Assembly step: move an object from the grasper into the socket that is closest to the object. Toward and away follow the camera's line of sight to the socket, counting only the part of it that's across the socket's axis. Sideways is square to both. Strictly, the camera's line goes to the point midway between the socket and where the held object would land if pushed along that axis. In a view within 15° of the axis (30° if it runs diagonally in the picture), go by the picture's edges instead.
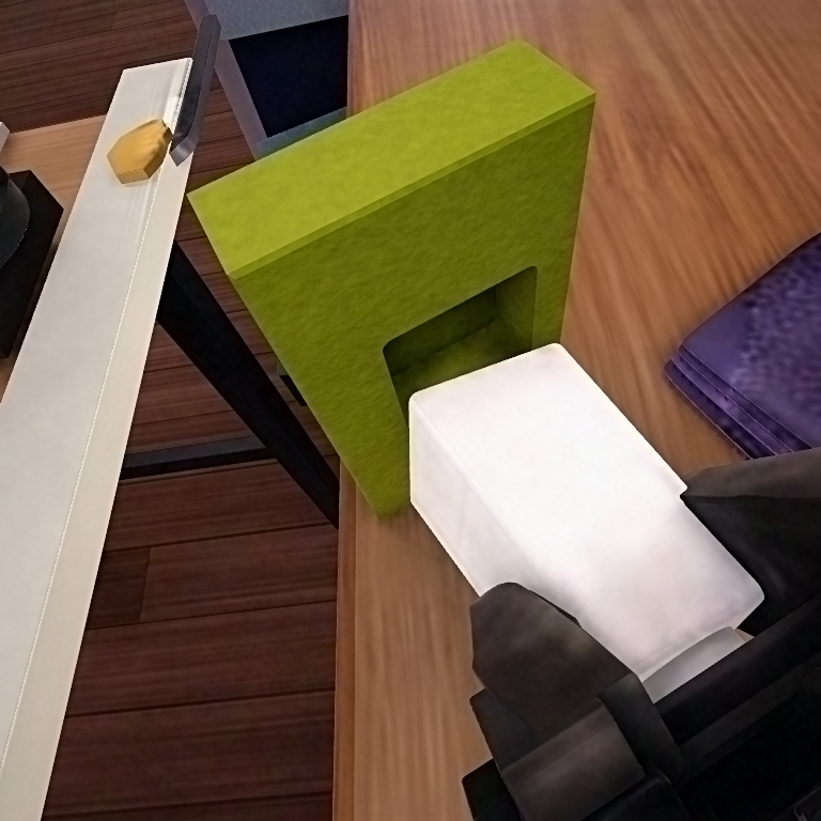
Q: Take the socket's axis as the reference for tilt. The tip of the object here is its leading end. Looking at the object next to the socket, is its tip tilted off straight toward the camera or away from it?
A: Its tip is tilted off away from the camera.

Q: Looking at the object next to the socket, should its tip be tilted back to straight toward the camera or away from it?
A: Its tip should be tilted back toward the camera.

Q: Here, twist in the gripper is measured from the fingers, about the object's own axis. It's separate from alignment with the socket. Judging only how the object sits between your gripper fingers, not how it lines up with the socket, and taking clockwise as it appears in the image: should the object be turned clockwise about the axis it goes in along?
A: No

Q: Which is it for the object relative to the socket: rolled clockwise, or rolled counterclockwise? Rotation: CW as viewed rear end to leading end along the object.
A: clockwise

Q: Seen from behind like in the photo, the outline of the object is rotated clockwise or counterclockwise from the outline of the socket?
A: clockwise

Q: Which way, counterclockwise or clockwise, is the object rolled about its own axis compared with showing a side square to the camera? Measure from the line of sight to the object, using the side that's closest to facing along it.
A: clockwise

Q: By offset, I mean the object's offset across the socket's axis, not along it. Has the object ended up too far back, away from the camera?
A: Yes

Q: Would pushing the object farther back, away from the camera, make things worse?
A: Yes
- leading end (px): (478, 423)
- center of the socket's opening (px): (466, 355)
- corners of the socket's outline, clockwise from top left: (380, 345), (538, 262), (530, 362), (408, 430)
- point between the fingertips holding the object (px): (602, 590)
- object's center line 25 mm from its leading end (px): (550, 513)
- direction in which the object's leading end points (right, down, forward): [-0.45, -0.64, 0.62]
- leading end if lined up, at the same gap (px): (501, 402)
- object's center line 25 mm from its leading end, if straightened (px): (549, 522)
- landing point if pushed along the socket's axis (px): (445, 376)
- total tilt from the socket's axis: 9°
